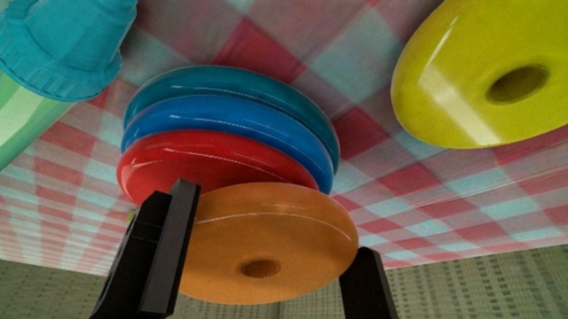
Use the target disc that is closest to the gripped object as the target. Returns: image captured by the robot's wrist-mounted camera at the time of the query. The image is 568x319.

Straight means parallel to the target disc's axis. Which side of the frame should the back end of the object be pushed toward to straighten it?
Left
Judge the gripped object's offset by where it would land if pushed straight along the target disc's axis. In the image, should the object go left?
Yes
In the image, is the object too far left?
No
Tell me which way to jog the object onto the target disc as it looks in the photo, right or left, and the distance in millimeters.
Left, 21 millimeters
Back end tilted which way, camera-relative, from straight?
Toward the camera.
